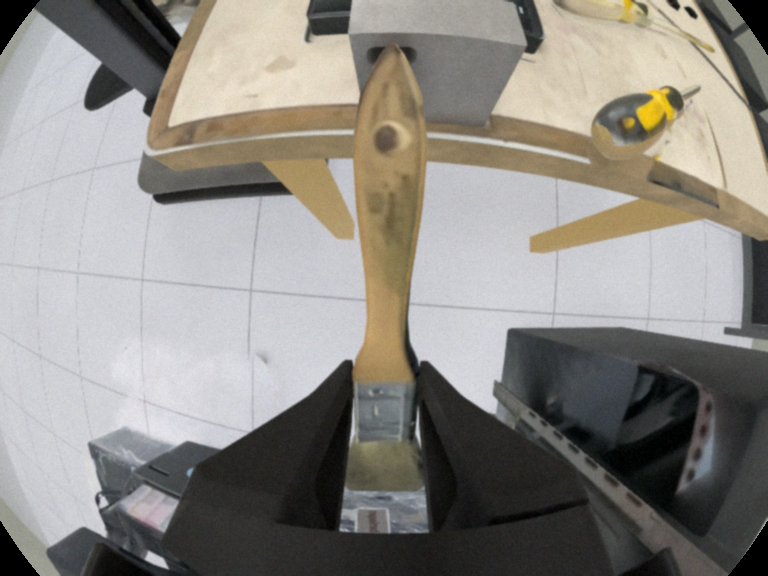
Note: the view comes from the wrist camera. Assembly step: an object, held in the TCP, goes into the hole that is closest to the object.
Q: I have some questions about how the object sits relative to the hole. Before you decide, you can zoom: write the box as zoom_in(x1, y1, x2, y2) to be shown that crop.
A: zoom_in(260, 0, 500, 240)
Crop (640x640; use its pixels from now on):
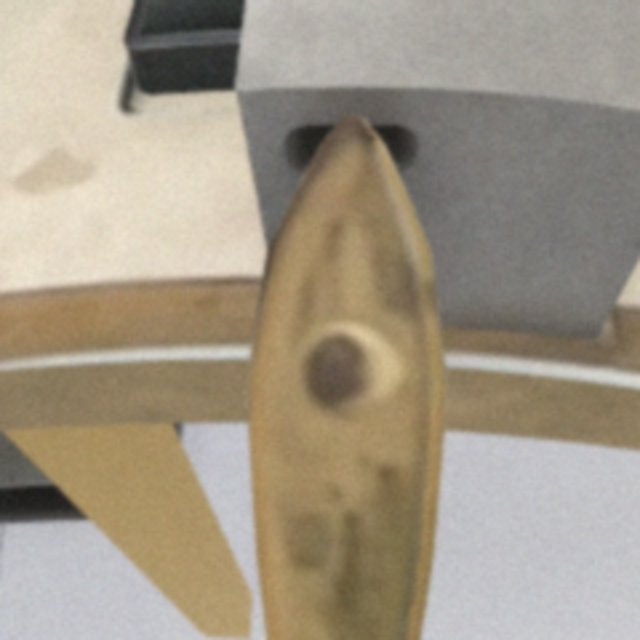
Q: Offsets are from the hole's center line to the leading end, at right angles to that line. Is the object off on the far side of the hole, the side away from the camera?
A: No
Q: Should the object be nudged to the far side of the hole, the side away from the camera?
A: Yes
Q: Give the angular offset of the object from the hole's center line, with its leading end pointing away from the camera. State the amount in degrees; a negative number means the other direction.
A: -18
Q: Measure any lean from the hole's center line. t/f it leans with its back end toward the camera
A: false
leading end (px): (352, 121)
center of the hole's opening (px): (350, 150)
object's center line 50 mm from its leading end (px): (347, 519)
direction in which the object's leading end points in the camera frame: [0.01, -0.95, -0.31]
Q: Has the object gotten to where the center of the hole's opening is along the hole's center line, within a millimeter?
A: yes
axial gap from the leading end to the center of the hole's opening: 1.0 mm
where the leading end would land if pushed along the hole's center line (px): (352, 116)
